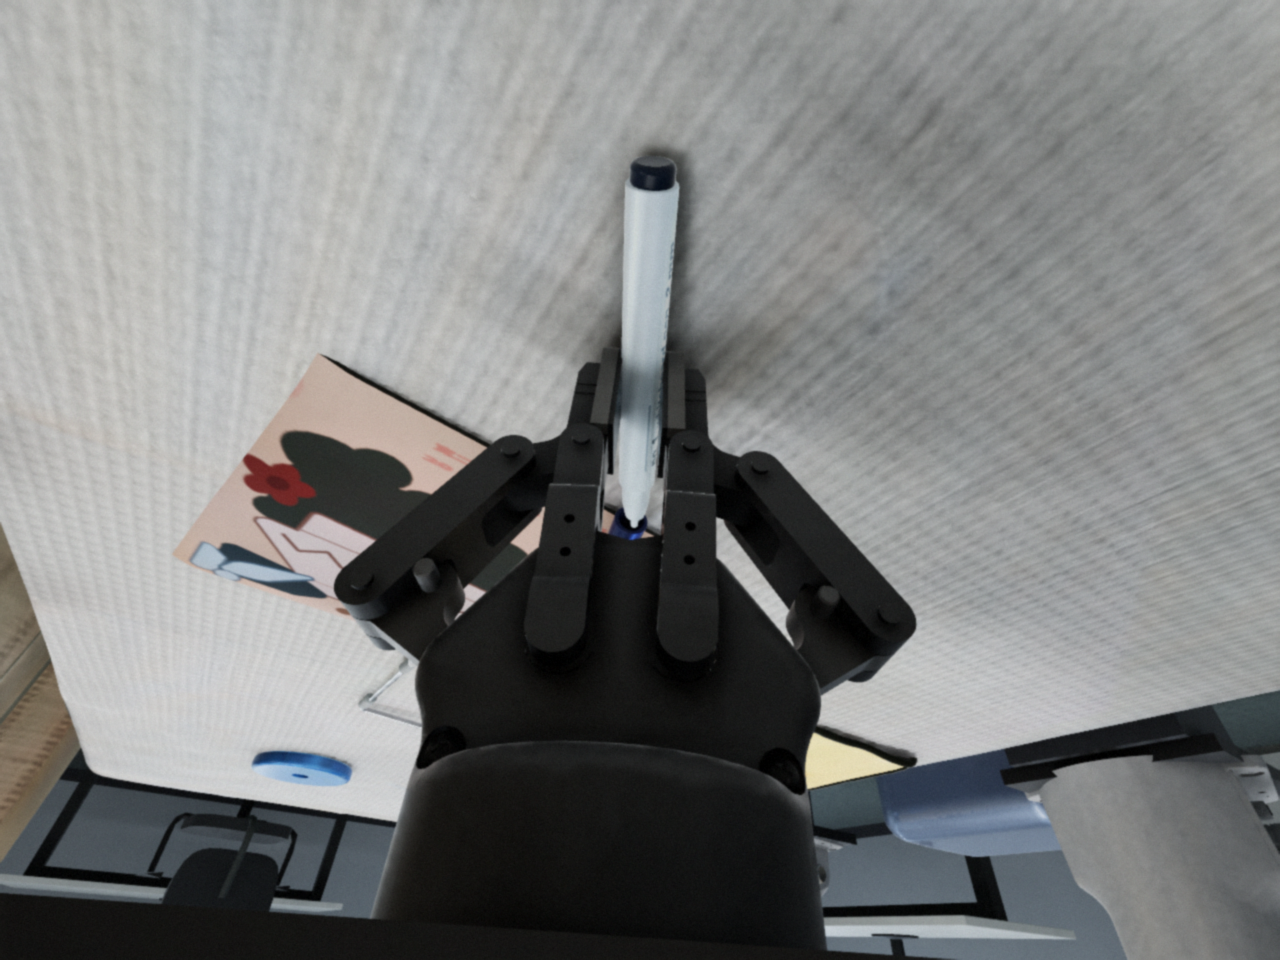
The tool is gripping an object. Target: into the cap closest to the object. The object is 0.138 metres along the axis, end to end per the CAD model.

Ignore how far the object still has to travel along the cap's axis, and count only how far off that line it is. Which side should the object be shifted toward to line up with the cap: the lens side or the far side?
the far side
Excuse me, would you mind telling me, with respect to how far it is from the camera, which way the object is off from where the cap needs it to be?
Too near the camera
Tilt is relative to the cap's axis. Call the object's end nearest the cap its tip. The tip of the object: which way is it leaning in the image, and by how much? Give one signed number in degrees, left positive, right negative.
-14°
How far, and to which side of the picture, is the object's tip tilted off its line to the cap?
14° to the right
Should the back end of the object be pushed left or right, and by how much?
Right, 14°
